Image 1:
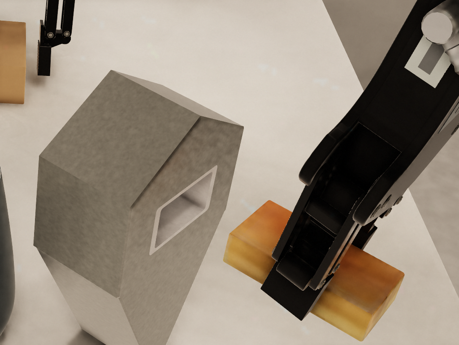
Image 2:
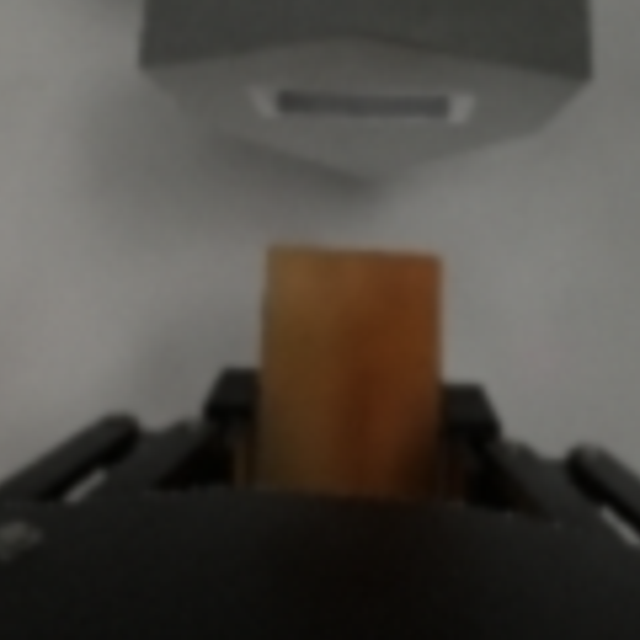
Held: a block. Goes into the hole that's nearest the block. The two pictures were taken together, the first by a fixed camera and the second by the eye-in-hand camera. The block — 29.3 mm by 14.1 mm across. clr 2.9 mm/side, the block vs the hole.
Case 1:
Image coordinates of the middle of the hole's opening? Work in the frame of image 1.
x=184, y=209
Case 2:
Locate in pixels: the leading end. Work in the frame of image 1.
x=245, y=229
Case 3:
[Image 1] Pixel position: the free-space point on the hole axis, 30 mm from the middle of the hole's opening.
x=247, y=245
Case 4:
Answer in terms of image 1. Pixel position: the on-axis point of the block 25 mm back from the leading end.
x=302, y=261
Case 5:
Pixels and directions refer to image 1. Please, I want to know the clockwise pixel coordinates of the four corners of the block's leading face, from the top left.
x=228, y=232, x=269, y=198, x=261, y=226, x=221, y=261
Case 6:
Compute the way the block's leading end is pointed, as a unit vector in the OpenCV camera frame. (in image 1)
[-0.82, -0.44, 0.35]
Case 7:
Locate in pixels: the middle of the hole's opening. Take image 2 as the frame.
x=360, y=106
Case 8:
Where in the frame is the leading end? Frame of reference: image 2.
x=354, y=251
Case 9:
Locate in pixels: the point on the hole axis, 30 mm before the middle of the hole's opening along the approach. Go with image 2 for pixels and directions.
x=355, y=266
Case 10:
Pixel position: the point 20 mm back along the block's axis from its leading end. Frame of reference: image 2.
x=350, y=373
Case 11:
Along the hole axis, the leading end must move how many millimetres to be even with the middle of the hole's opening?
27.6 mm
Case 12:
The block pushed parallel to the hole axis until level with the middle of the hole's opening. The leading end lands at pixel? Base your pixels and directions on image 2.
x=359, y=97
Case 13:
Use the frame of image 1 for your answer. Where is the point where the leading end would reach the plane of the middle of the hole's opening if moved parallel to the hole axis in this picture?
x=186, y=196
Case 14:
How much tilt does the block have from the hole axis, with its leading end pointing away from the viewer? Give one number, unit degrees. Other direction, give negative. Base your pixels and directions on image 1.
0
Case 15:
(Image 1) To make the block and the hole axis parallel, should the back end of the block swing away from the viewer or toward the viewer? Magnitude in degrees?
0°
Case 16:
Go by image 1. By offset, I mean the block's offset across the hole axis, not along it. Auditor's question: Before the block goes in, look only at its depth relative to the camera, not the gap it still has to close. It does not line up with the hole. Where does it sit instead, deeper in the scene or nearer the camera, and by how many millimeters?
Nearer the camera, 4.4 mm
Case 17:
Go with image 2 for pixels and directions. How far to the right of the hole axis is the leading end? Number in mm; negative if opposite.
-0.3
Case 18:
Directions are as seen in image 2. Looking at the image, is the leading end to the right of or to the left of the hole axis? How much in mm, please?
Left, 0.3 mm
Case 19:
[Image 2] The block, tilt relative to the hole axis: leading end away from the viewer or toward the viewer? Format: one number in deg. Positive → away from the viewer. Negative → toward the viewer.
0
